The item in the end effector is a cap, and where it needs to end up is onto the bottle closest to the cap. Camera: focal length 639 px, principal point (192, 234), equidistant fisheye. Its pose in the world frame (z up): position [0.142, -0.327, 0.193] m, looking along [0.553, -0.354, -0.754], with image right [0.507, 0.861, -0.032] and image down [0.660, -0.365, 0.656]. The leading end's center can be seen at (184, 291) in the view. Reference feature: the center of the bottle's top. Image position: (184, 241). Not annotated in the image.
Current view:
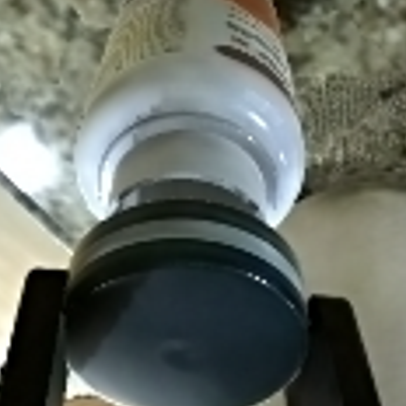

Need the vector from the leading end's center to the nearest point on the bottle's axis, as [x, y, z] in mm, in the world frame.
[1.0, -1.3, 0.0]

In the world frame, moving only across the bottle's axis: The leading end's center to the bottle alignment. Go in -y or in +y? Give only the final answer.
-y

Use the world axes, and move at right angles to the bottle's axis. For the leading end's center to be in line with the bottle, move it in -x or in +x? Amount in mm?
+x, 1 mm

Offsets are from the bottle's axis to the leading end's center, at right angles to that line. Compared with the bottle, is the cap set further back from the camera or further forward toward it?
Further forward

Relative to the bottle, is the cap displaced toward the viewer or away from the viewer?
Toward the viewer
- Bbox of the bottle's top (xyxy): [100, 172, 268, 298]
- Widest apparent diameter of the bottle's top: 168 px
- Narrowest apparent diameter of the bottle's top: 126 px
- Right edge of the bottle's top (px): (268, 246)
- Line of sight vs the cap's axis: 45°
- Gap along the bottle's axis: 15 mm
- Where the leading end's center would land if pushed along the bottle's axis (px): (187, 235)
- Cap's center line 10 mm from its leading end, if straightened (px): (182, 337)
